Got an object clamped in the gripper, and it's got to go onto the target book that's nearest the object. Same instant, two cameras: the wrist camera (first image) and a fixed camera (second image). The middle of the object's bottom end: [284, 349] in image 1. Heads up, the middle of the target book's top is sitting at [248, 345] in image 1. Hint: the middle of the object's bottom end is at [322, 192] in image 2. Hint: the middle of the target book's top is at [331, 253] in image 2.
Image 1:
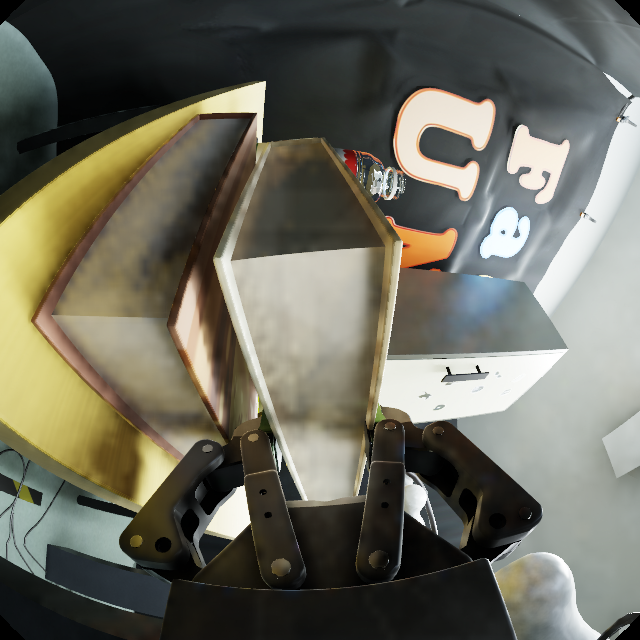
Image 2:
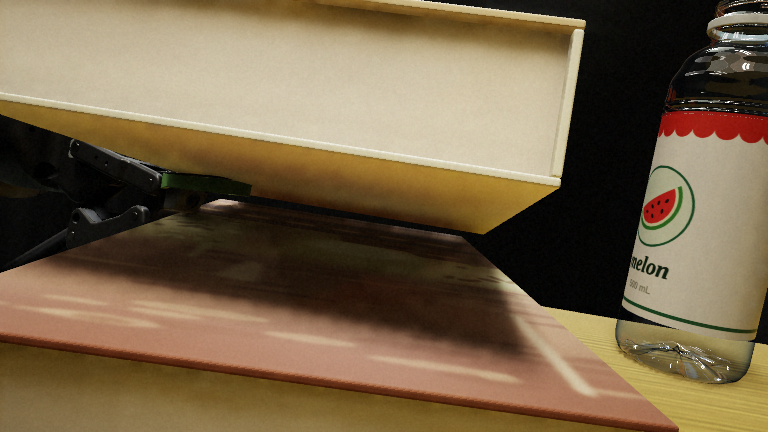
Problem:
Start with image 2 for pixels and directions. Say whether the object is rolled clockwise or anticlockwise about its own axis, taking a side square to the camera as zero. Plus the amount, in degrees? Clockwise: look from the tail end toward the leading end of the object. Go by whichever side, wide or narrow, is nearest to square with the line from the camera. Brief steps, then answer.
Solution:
Across its leading end, its midline runs from [154, 165] to [503, 222]
Square to the camera, that would run from [136, 158] to [494, 224]
So it's rolled about 13° clockwise
Final answer: 13° clockwise
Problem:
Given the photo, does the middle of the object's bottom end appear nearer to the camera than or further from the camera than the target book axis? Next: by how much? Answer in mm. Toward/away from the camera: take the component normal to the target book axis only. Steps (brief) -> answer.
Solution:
Image 2: leading end at [322, 192], target book at [331, 253]
Image 1: leading end at [284, 349], target book at [248, 345]
Let g be the gap along the axis, d the offset away from image 2's camera, and s the offset to the right in image 2
s ≈ -8.0 mm
In image 2 it looks 27.2 mm out along the axis: 0.98 g + 0.19 d = 27.2
In image 1 it looks 2.2 mm across the axis (down is positive): -0.51 d - 0.86 s = 2.2
Solving: g = 26.0 mm, d = 9.2 mm
Final answer: 9.2 mm further
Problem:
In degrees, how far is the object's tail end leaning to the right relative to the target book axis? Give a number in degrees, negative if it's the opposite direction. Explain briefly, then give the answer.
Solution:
Leading end at [322, 192]
30 mm back along its center line: [333, 129]
If it were straight, that would be at [332, 128]
The difference has a component of 1.9 px to the right
At about 2.18 px/mm, that's 1.9 / 2.18 = 0.9 mm
Its tail end leans asin(0.9 / 30) = 2° that way, so its leading end points to the left
Final answer: 2
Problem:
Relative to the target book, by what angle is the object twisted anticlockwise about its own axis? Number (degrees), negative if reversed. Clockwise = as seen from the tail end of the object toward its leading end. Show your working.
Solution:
Across its leading end, its midline runs from [154, 165] to [503, 222]
Matched to the target book, that would run from [140, 160] to [497, 224]
So it's rolled about 10° clockwise
Final answer: -10
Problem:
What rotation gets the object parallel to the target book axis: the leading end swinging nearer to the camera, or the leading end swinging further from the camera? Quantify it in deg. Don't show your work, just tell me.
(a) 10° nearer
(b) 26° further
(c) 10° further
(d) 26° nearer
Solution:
c
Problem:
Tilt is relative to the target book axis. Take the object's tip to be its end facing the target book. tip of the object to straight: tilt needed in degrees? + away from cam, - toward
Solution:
+10°
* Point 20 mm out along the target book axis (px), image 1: [276, 346]
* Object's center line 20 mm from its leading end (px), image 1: [314, 346]
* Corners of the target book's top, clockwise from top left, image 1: [257, 111], [259, 348], [257, 489], [175, 326]
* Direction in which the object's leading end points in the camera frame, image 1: [-0.99, 0.10, -0.03]
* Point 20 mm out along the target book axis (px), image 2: [337, 210]
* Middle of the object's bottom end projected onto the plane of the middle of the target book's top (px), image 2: [314, 247]
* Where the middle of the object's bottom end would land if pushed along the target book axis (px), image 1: [246, 348]
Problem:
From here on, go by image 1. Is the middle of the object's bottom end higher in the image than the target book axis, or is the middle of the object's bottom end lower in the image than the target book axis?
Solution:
Lower
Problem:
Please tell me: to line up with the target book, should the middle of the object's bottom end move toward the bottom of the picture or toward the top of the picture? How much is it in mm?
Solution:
2.3 mm up
